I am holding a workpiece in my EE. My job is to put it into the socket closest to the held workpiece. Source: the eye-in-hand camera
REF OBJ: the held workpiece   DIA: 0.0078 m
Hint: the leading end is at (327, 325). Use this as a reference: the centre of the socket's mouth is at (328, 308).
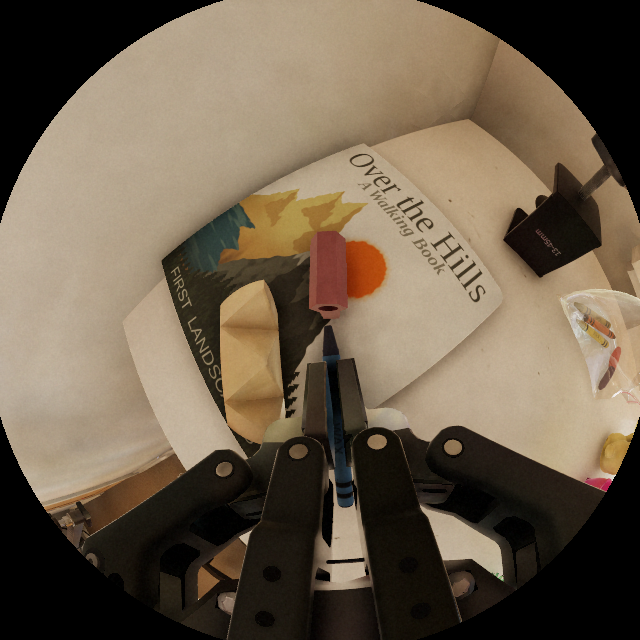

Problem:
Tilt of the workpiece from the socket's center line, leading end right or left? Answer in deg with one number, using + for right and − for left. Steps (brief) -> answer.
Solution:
Leading end at (327, 325)
50 mm back along its center line: (339, 439)
If it were straight, that would be at (326, 440)
The difference has a component of 12.8 px right
At about 2.33 px/mm, that's 12.8 / 2.33 = 5.5 mm
Its rear end leans asin(5.5 / 50) = 6° that way, so its leading end points left
Answer: -6
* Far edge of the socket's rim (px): (328, 311)
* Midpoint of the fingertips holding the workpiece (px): (333, 378)
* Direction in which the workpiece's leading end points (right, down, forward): [-0.10, -0.98, 0.19]
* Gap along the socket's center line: 7.3 mm
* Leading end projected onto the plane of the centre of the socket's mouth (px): (327, 309)
